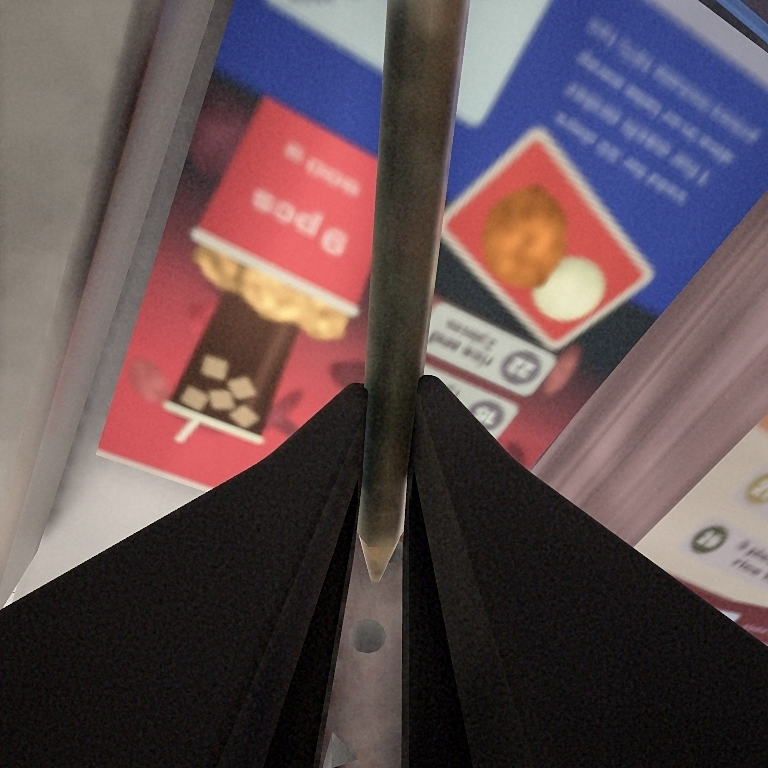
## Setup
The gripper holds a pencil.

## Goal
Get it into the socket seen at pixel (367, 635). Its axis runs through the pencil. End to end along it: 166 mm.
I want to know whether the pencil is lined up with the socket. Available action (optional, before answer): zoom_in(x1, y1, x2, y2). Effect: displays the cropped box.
zoom_in(260, 500, 510, 750)
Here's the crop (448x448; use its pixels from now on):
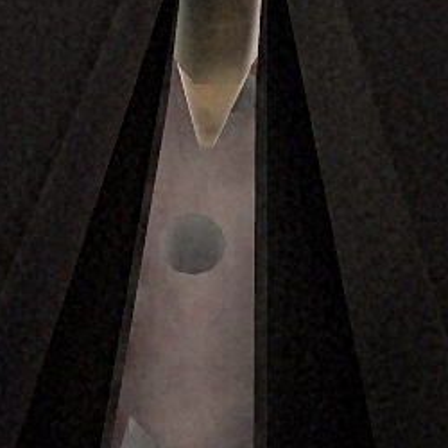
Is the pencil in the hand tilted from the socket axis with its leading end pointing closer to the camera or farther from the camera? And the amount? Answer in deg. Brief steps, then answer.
If it were straight, the pencil would be seen about 36° from end-on
It's seen about 38° from end-on
Its tail end leans 38 - 36 = 2° farther from the camera, so its leading end points closer to the camera
Final answer: 2 degrees closer
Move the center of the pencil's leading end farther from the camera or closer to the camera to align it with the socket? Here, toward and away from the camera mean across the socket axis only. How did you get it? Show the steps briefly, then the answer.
Leading end at (204, 164), socket at (192, 242)
Gap along the axis ≈ 0.4 mm
Pushed straight in, it lands at (204, 166)
Its miss has a component of 77.0 px farther from the camera
Scale that way ≈ 8.89 px/mm
Offset = 77.0 / 8.89 = 8.7 mm
Final answer: closer
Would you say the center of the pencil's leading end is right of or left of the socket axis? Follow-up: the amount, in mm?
0.6 mm right
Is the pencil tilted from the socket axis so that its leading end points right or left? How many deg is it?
0 degrees
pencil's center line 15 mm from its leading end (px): (213, 62)
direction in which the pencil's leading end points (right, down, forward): [-0.07, 0.84, 0.53]
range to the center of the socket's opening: 10.9 cm
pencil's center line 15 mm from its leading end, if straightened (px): (212, 66)
